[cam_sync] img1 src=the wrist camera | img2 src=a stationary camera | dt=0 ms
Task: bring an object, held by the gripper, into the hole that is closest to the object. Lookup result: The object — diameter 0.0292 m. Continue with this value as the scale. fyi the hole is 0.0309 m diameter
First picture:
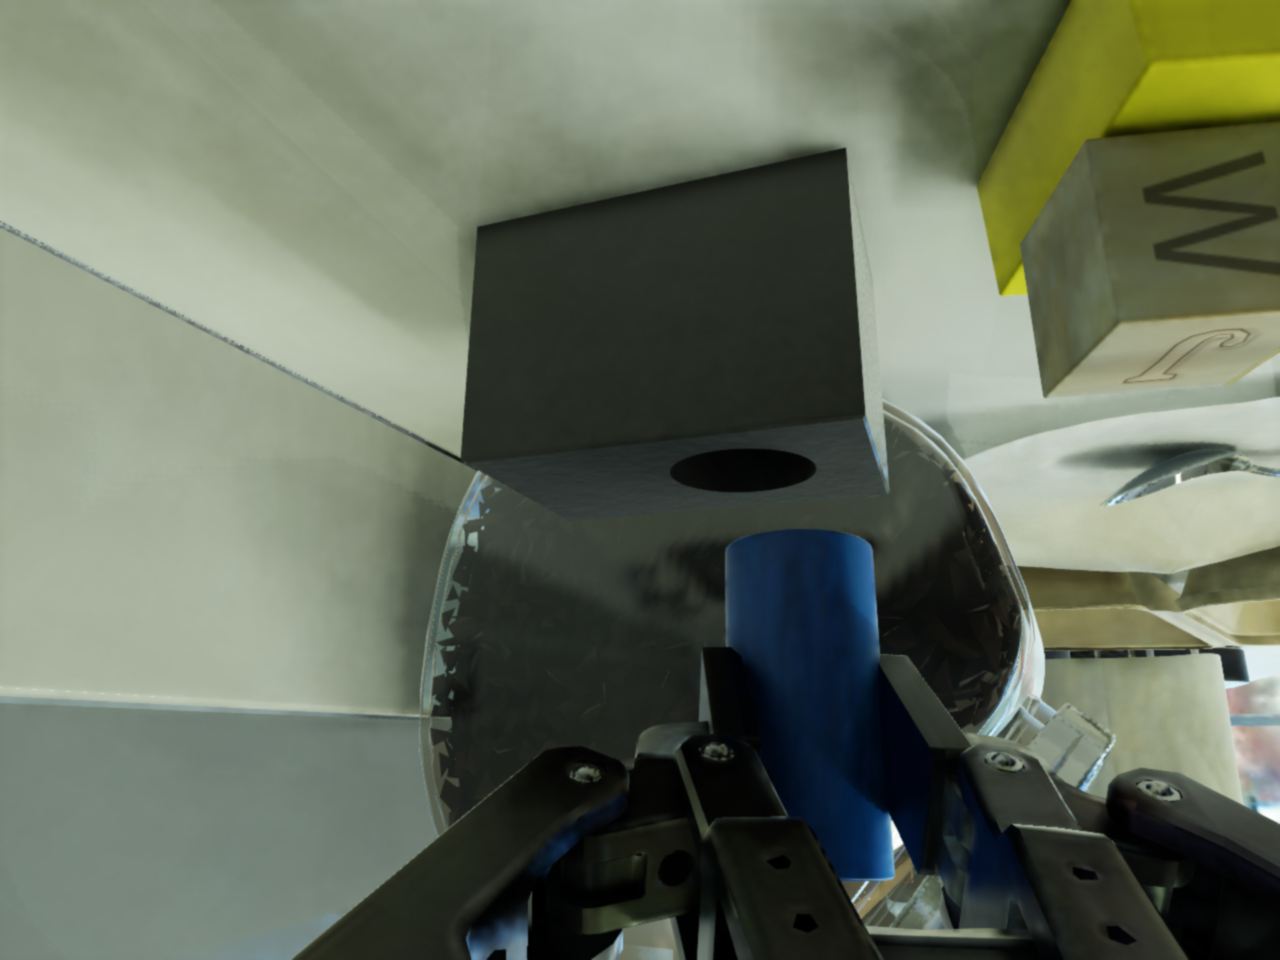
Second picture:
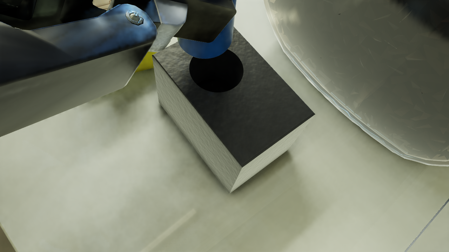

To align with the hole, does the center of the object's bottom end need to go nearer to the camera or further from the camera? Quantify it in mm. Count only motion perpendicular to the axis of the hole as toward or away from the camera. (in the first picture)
3.3 mm further
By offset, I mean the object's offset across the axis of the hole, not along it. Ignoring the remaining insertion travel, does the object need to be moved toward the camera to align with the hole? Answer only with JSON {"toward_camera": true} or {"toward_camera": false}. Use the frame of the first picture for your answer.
{"toward_camera": false}
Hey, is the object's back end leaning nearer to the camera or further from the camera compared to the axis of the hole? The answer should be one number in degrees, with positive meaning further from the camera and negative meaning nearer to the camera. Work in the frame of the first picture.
-4
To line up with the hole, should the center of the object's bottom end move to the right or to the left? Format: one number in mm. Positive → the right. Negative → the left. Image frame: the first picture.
-10.7
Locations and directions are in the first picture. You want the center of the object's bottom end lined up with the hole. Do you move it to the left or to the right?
Left
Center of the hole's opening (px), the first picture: [742, 472]
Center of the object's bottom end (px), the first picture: [797, 549]
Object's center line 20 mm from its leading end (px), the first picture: [801, 649]
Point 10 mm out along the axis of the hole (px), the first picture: [743, 517]
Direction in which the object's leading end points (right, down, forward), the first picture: [0.03, -0.93, 0.36]
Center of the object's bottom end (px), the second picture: [204, 35]
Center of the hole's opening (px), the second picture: [216, 68]
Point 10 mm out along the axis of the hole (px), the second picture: [218, 58]
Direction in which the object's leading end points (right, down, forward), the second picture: [-0.04, 0.38, 0.92]
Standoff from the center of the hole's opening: 17.9 mm
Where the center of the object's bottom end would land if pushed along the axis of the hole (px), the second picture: [203, 56]
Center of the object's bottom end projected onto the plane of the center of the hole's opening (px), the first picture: [793, 465]
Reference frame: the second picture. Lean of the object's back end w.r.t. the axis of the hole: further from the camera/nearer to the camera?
Nearer
